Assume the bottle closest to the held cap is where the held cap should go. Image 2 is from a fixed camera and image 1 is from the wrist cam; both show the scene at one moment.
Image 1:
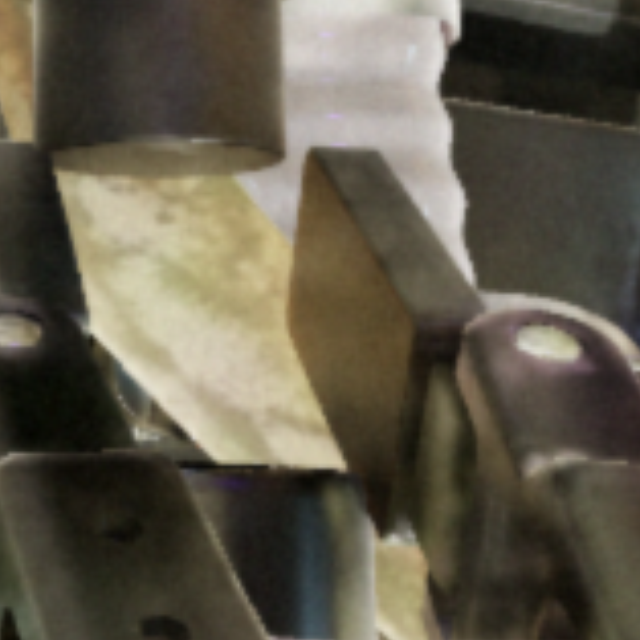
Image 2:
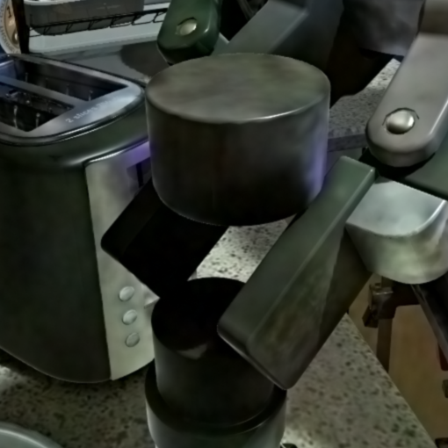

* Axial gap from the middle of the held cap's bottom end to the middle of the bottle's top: 29 mm
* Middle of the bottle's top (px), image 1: (158, 161)
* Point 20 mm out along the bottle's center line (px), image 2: (209, 229)
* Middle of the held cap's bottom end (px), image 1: (197, 465)
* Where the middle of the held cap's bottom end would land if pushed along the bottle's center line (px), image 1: (190, 154)
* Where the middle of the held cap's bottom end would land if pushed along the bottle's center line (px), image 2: (238, 307)
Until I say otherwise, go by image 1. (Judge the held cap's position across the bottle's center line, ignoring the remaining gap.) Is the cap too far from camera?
No
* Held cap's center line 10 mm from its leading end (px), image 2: (236, 131)
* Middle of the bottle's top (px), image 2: (212, 313)
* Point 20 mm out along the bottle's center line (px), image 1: (162, 369)
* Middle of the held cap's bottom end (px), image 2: (237, 182)
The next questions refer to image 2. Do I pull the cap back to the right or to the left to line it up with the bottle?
left
